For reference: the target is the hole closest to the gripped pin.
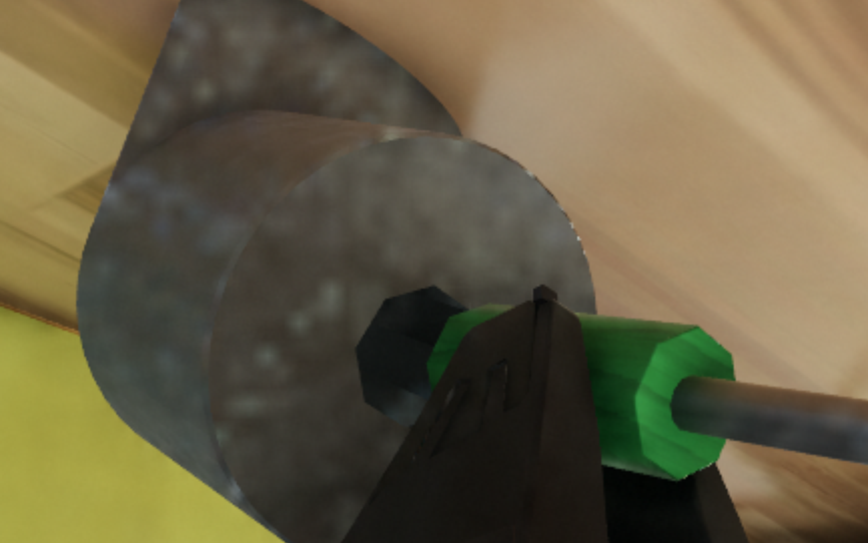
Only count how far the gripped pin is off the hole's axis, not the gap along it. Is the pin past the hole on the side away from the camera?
Yes
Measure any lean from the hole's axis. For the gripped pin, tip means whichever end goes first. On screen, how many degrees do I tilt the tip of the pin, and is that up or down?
7°, up
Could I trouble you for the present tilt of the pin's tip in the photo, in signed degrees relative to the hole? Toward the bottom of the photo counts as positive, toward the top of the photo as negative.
+7°
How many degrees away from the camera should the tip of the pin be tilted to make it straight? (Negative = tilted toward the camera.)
4°
